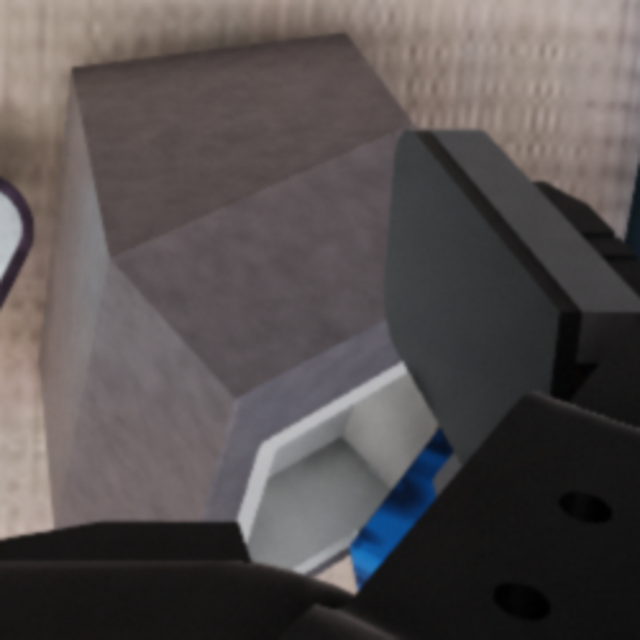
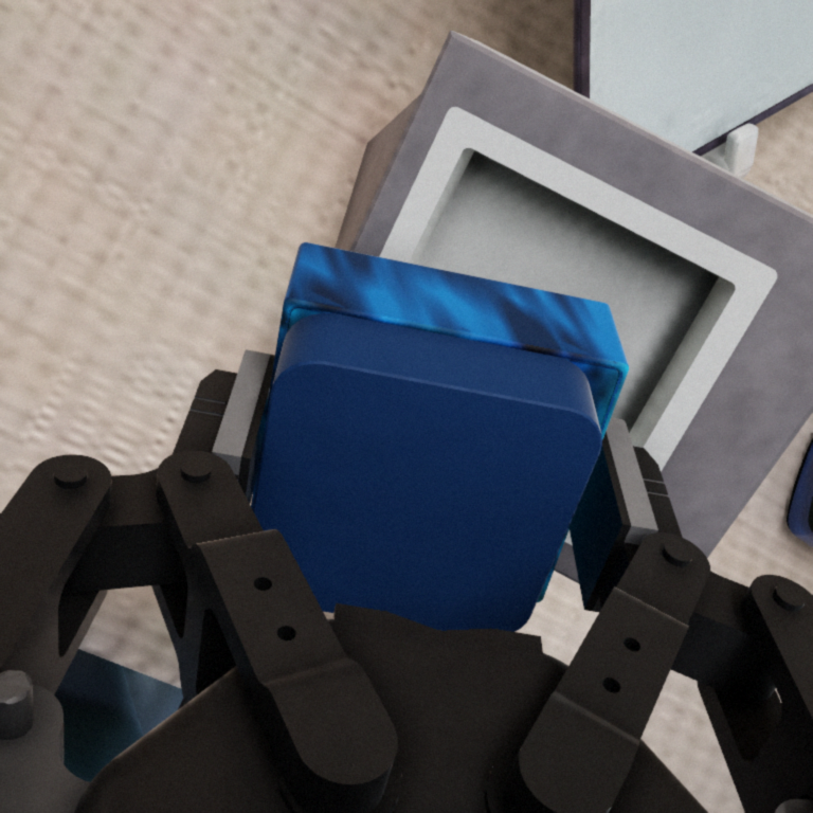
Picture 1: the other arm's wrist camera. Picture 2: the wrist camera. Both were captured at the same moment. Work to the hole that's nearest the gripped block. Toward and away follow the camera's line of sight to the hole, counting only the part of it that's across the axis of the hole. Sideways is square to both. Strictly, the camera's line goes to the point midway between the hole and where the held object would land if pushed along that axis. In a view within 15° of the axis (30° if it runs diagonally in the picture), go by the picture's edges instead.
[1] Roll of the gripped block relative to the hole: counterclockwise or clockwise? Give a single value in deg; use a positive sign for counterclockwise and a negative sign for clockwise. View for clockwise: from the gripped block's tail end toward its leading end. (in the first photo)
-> 12

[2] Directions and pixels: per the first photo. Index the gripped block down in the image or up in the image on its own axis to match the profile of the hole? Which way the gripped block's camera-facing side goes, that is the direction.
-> Up

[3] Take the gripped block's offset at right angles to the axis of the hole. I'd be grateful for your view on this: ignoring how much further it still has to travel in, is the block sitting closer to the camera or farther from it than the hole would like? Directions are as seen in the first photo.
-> farther

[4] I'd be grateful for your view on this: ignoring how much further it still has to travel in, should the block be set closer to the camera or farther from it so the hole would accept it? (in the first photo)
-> closer

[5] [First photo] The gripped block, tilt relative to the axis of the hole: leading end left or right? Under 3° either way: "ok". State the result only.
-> Left

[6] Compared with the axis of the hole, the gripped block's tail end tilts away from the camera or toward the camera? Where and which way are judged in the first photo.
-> Toward

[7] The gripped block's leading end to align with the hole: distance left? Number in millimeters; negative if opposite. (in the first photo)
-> 4.9

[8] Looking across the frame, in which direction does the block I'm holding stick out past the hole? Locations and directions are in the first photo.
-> To the right.

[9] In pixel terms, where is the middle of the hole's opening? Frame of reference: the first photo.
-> [349, 472]

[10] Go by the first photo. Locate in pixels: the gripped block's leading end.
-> [433, 534]

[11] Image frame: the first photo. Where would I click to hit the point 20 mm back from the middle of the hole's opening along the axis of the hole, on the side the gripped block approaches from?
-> [407, 535]

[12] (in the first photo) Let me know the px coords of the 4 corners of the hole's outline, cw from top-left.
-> [278, 442], [477, 332], [408, 498], [224, 611]

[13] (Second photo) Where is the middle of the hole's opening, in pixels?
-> [533, 347]

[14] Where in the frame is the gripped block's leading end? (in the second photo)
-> [428, 400]

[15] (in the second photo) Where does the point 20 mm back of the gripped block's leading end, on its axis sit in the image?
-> [428, 456]

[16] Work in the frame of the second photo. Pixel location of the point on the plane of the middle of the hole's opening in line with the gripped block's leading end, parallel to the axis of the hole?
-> [441, 377]

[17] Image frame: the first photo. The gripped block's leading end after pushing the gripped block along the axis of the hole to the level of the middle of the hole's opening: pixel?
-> [383, 481]
